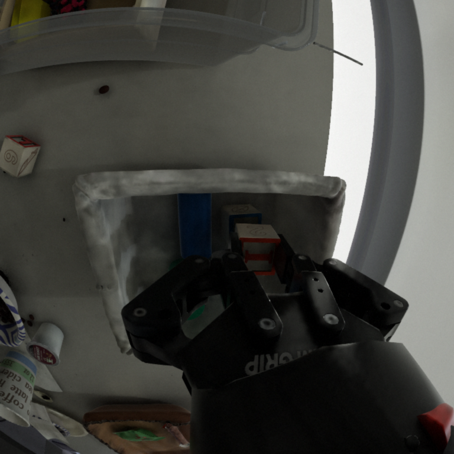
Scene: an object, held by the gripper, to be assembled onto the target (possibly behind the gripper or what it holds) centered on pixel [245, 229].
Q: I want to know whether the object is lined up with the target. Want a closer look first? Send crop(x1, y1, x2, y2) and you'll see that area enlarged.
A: crop(180, 180, 280, 280)
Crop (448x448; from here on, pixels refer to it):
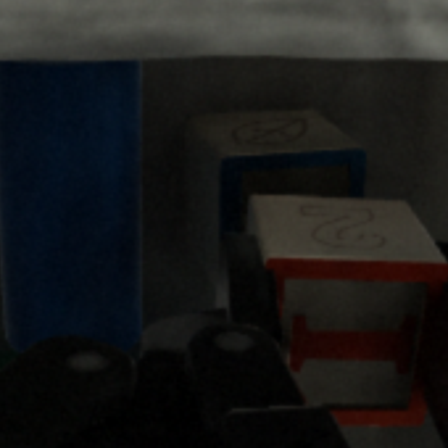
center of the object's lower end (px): (321, 273)
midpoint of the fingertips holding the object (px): (332, 292)
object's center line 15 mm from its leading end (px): (334, 308)
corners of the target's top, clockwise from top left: (220, 157), (368, 146), (359, 284), (218, 300)
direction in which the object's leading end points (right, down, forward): [-0.04, -0.35, 0.94]
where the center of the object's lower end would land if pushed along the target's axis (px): (296, 243)

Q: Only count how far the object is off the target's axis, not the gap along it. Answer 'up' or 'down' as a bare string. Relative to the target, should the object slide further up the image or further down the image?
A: up

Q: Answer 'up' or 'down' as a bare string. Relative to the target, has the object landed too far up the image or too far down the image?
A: down

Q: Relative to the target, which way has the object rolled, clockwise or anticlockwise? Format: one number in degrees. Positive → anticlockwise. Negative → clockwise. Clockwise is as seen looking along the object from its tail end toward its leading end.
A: -3.1

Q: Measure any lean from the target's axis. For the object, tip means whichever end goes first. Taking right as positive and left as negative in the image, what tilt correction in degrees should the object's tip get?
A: -11.8°

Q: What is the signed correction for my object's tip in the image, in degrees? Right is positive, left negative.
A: -11.8°
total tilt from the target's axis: 11.8°
